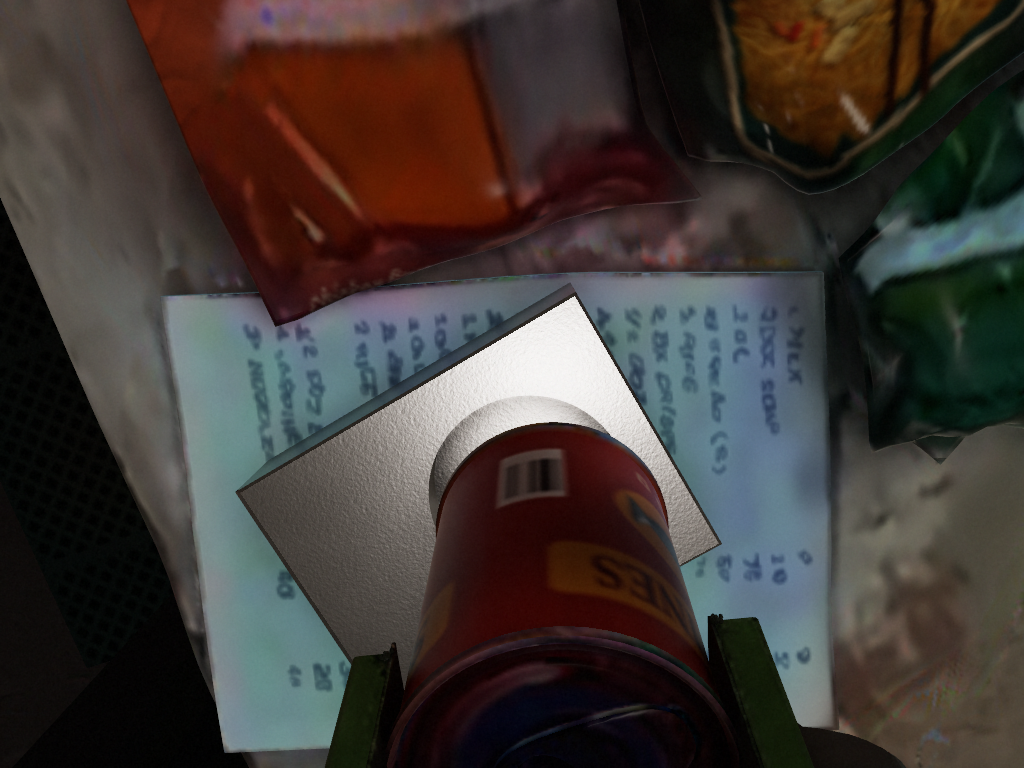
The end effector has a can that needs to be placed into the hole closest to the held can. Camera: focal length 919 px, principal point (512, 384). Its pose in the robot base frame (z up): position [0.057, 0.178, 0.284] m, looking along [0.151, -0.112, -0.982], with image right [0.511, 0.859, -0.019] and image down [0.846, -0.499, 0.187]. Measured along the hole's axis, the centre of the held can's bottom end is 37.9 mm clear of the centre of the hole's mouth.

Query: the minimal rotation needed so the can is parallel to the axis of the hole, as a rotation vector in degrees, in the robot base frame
[-4, -7, 0]
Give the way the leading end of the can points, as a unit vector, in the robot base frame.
[-0.12, 0.07, -0.99]
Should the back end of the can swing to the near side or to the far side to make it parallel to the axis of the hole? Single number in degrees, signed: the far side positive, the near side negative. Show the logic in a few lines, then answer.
If it were straight, the can would be seen about 20° from end-on
It's seen about 28° from end-on
Its back end leans 28 - 20 = 8° to the far side, so its leading end points to the near side
Answer: -8
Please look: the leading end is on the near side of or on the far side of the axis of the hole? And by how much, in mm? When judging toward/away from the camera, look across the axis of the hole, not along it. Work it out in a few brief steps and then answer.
Leading end at (551, 528), hole at (528, 493)
Gap along the axis ≈ 37.9 mm
Pushed straight in, it lands at (548, 481)
Its miss has a component of 11.3 px to the near side
Scale that way ≈ 3.45 px/mm
Offset = 11.3 / 3.45 = 3.3 mm
Answer: near side, 3.3 mm
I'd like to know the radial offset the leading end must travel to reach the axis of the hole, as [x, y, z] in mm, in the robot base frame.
[0.2, -6.4, 0.0]
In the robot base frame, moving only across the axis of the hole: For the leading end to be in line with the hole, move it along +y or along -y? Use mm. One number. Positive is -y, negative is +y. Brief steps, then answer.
Move right ≈ -5.6 mm, along [0.48, 0.88, 0.00]
Move to the far side ≈ 3.3 mm, along [0.88, -0.48, 0.00]
y: -5.6 × 0.88 + 3.3 × -0.48 = -6.5 mm
Answer: +6.5
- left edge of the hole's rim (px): (428, 496)
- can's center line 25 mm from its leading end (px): (554, 583)
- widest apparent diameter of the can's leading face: 230 px
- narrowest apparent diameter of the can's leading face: 205 px
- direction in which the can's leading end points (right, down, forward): [0.02, -0.32, 0.95]
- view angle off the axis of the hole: 18°
